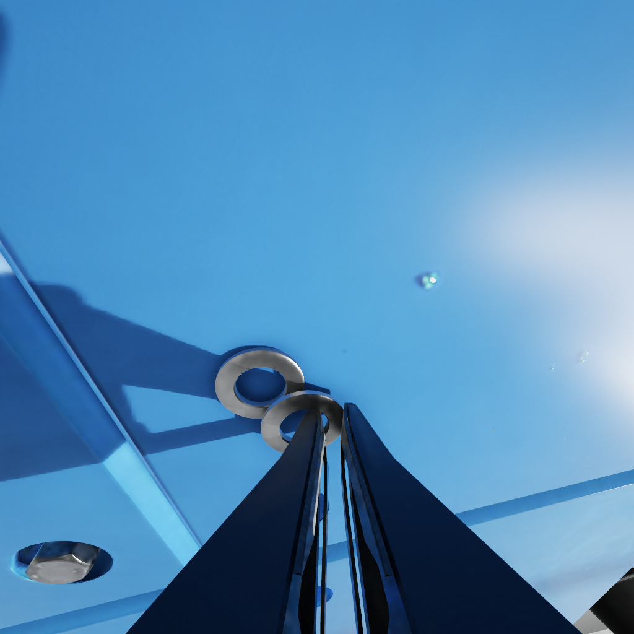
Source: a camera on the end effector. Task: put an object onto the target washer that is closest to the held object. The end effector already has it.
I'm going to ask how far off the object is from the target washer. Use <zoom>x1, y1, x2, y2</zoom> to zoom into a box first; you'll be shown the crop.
<zoom>160, 250, 440, 530</zoom>
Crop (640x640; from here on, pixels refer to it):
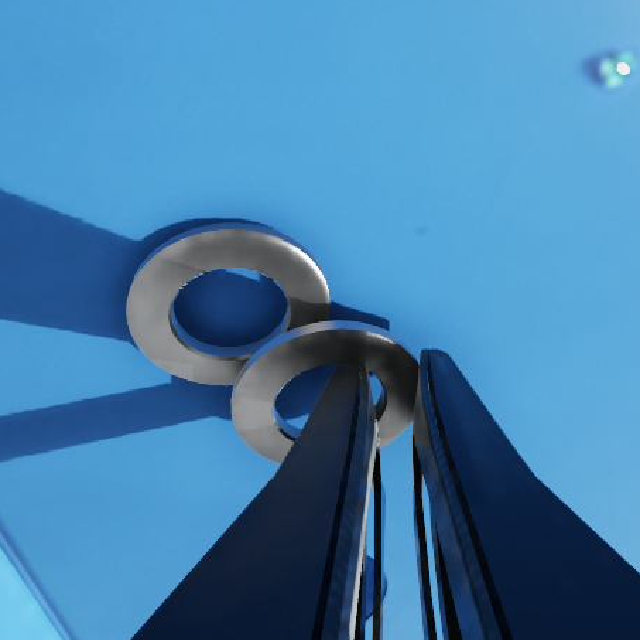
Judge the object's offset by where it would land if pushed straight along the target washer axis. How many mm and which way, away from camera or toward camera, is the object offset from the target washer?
14.1 mm away from the camera.
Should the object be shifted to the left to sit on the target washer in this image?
Yes
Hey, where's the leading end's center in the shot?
(328, 392)
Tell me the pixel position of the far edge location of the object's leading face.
(328, 455)
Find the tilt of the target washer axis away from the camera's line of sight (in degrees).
42°
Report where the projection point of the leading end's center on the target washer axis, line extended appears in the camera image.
(230, 333)
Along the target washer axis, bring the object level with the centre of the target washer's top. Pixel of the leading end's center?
(325, 374)
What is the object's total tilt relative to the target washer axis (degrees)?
0°
